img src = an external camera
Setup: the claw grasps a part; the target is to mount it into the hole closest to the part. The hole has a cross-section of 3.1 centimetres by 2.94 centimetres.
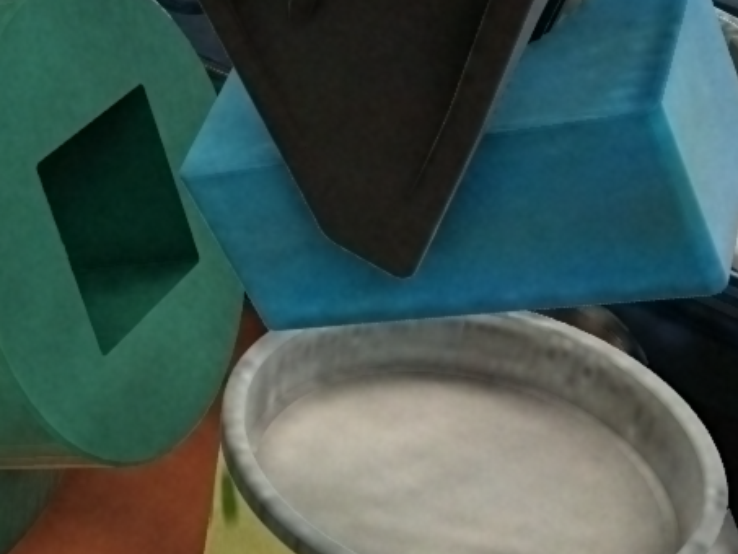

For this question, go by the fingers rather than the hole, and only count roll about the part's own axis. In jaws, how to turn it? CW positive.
+11°
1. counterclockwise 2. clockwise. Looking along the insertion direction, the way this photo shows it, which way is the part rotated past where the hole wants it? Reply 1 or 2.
1
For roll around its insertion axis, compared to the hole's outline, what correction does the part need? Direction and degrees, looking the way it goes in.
Clockwise 17°
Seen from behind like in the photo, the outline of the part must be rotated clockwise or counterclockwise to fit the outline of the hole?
clockwise
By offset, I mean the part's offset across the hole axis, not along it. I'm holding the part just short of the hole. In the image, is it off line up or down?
up
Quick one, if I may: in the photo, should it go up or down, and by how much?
Down, 2 mm
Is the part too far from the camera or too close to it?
Too far from the camera, by 2 mm.
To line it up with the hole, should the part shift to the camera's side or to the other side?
the camera's side
